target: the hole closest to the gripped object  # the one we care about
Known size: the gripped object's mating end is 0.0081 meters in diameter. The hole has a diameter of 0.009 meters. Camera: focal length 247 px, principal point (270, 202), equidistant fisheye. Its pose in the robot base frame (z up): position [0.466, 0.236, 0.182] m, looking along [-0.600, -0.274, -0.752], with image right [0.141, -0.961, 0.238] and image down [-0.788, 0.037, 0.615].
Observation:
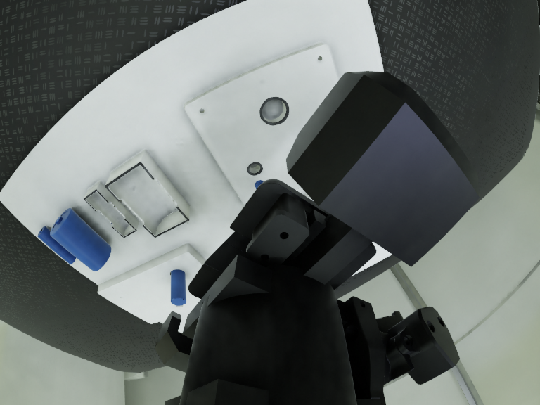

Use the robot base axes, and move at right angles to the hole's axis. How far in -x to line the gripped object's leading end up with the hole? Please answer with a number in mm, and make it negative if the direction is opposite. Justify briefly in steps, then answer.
Move right ≈ 0.7 mm, along [0.40, -0.92, 0.00]
Move away from the camera ≈ -5.7 mm, along [-0.92, -0.40, 0.00]
x: 0.7 × 0.4 + -5.7 × -0.92 = 5.5 mm
So: -5.5
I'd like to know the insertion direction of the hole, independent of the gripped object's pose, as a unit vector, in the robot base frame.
[0.00, 0.00, -1.00]
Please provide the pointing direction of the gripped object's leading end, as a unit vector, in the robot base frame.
[0.06, 0.09, -0.99]
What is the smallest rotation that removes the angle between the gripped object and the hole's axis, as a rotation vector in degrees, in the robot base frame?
[-5, 4, 0]
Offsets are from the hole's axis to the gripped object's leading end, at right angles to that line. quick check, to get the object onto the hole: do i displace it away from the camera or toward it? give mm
toward the camera, 5.7 mm
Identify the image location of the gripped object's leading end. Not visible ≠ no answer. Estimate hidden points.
(259, 184)
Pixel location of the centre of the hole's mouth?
(255, 168)
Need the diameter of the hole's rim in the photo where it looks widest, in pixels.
11
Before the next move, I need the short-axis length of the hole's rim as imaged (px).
9
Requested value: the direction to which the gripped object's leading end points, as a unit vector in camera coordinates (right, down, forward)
[-0.32, -0.66, 0.68]
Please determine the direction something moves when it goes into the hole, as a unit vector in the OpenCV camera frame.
[-0.24, -0.61, 0.75]
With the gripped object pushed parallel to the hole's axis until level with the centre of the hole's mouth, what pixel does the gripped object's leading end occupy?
(256, 174)
